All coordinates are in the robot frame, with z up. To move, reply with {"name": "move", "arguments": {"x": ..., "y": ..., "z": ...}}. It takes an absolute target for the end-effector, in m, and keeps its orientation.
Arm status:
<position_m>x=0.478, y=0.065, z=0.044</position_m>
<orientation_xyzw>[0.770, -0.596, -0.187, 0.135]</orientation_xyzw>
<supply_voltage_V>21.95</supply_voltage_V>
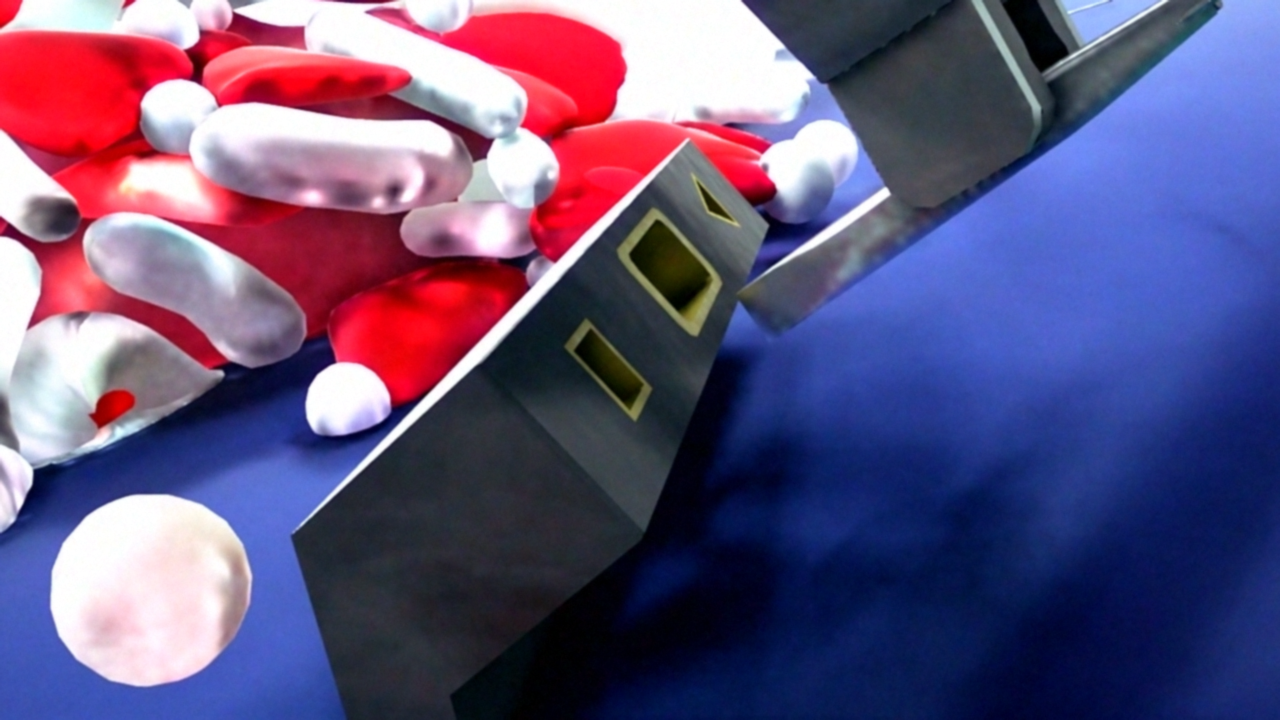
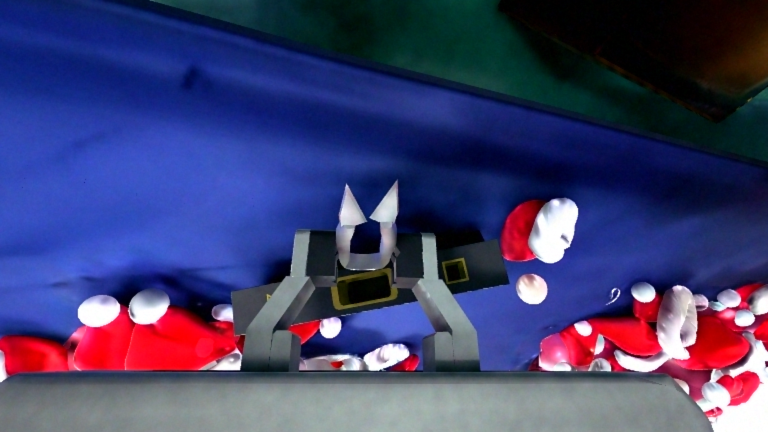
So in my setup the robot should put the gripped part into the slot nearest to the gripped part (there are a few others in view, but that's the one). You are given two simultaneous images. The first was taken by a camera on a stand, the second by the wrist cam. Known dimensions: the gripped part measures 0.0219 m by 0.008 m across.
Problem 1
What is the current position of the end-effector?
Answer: x=0.478, y=0.065, z=0.044
